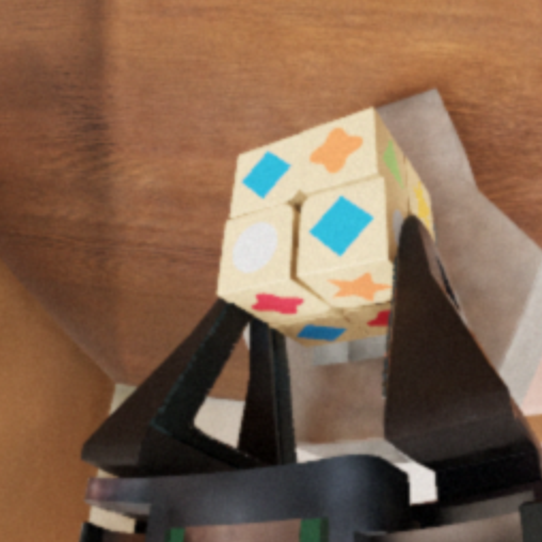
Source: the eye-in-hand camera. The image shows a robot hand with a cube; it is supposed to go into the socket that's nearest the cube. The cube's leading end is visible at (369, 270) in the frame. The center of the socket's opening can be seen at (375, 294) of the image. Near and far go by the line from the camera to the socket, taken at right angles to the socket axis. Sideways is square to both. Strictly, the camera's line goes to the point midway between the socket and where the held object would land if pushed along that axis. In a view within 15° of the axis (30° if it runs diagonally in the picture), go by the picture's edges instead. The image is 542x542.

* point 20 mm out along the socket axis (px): (353, 269)
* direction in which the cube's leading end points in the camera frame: [0.47, 0.54, 0.70]
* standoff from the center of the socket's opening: 19.9 mm
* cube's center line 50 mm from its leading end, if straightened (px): (296, 186)
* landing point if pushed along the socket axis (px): (390, 295)

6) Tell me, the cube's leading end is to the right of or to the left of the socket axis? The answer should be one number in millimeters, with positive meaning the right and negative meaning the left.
4.0

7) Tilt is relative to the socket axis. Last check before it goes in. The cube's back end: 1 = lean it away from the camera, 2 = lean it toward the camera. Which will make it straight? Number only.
1

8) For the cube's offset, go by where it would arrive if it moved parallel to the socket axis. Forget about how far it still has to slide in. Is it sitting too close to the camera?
Yes
